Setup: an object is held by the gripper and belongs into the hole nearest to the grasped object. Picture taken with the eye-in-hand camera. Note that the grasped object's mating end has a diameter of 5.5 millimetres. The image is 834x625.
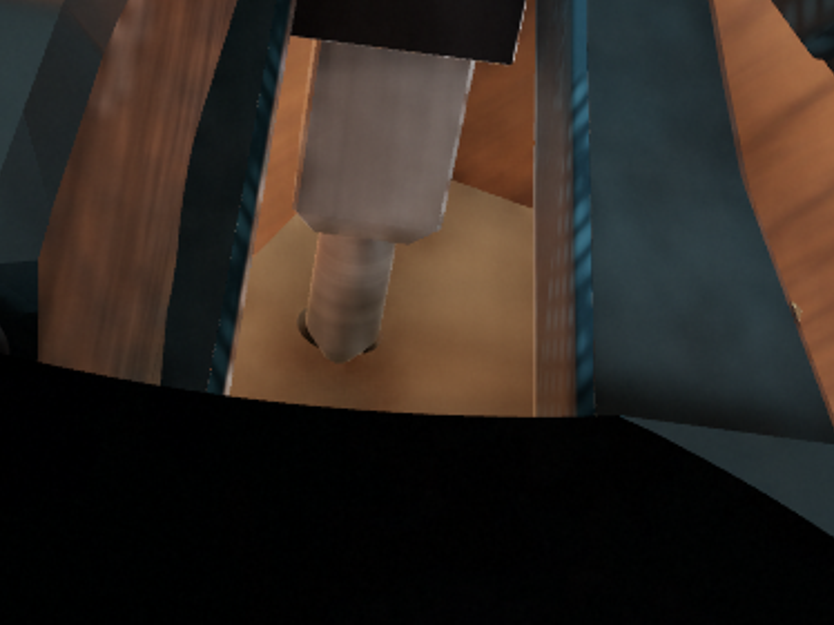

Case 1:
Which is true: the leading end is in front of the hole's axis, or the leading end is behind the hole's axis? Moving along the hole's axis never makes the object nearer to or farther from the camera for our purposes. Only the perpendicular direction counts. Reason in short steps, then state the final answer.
Leading end at x=337, y=353, hole at x=340, y=328
Gap along the axis ≈ 2.1 mm
Pushed straight in, it lands at x=333, y=377
Its miss has a component of 50.1 px toward the viewer
Scale that way ≈ 7.85 px/mm
Offset = 50.1 / 7.85 = 6.4 mm
=> in front

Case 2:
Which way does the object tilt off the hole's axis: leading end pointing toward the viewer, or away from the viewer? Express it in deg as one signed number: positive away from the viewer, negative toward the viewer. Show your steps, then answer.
If it were straight, the object would be seen about 55° from end-on
It's seen about 45° from end-on
Its tail end leans 55 - 45 = 10° toward the viewer, so its leading end points away from the viewer
=> 10
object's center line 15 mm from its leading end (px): x=364, y=196
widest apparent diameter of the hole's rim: 88 px
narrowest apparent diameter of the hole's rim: 51 px
